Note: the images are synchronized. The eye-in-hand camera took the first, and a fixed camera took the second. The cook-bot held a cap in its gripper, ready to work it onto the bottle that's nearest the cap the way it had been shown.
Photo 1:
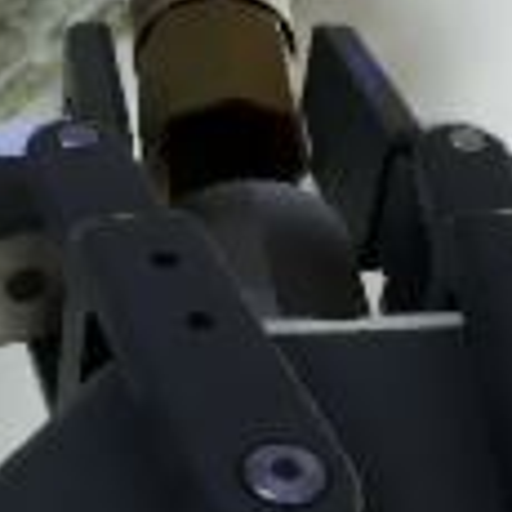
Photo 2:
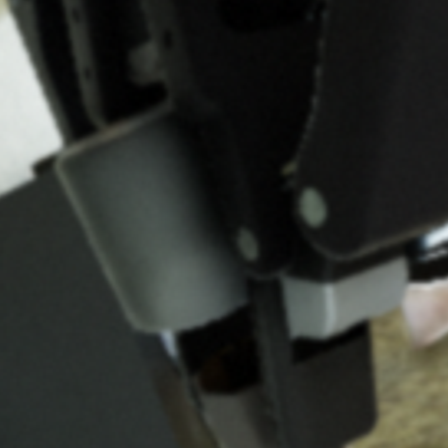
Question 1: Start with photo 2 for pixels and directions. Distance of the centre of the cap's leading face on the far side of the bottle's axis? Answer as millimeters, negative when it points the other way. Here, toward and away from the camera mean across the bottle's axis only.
-0.7

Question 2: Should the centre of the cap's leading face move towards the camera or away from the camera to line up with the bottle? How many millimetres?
0.7 mm away

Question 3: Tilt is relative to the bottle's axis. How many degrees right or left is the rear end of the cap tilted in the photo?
3° right.

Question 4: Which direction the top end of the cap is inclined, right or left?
It is inclined to the right.
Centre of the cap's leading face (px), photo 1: (236, 259)
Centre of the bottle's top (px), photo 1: (227, 165)
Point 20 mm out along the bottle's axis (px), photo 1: (239, 266)
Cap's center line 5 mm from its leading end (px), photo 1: (241, 286)
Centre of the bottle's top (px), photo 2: (245, 362)
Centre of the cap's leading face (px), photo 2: (205, 294)
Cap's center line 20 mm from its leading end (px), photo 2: (164, 195)
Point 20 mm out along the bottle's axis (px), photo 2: (205, 276)
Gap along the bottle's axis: 17.0 mm
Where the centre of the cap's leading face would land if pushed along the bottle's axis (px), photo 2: (239, 367)
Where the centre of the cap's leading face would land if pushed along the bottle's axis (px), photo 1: (226, 173)

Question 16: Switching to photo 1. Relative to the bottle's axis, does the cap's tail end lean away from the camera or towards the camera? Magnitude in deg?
1 degree towards
